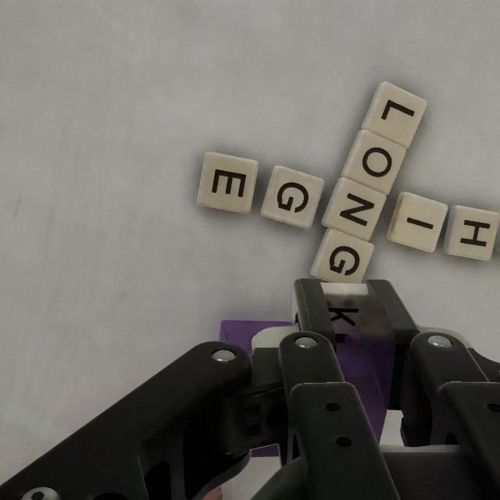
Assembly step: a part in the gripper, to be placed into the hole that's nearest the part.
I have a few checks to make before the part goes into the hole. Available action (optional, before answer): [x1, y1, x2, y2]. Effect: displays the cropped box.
[210, 160, 410, 360]
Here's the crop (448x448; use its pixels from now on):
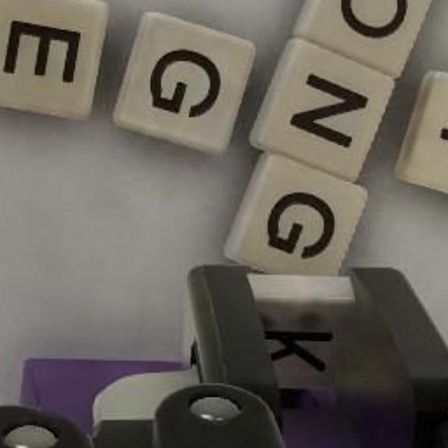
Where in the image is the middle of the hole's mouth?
x=240, y=394
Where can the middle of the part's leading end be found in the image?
x=276, y=377
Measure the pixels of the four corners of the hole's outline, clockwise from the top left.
x=158, y=380, x=304, y=383, x=323, y=409, x=171, y=407
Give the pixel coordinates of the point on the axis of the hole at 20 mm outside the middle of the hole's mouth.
x=262, y=265
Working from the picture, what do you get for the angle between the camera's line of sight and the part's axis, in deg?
38°
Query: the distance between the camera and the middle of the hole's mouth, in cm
18.2 cm
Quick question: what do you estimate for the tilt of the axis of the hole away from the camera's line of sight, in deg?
63°
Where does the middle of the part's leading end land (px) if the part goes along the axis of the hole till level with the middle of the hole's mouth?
x=272, y=399
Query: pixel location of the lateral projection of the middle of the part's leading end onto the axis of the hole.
x=244, y=373
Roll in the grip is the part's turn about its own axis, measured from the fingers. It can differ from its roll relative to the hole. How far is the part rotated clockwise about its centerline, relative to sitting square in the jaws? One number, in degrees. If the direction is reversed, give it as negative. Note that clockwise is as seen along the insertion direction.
2
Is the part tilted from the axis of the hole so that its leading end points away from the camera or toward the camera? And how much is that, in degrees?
Away, 26°
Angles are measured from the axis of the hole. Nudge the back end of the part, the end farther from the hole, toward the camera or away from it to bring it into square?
Away from it
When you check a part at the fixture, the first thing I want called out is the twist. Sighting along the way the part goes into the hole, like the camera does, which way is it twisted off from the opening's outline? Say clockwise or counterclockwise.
clockwise
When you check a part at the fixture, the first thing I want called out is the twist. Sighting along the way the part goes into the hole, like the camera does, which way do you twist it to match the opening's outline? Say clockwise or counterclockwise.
counterclockwise
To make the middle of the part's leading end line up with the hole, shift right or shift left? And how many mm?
Left, 4.6 mm
